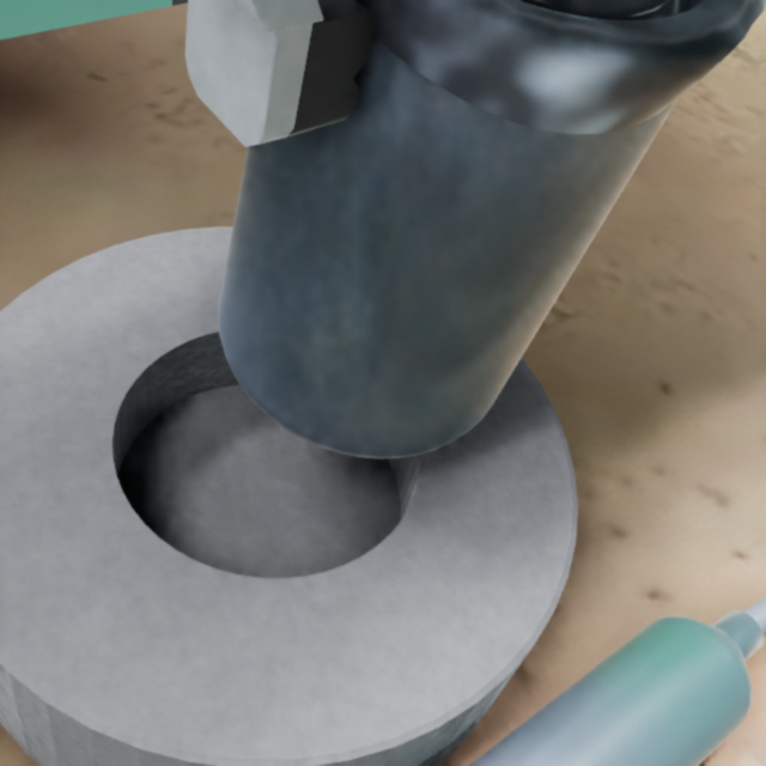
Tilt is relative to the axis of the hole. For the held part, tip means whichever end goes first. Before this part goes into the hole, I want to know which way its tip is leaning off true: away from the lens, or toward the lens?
Away from the lens
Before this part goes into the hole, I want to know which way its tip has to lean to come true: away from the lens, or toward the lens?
Toward the lens
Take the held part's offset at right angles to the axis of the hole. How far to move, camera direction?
22.1 mm toward the camera.
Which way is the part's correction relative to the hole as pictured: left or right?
Left
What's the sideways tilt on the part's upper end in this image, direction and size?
Right, 4°
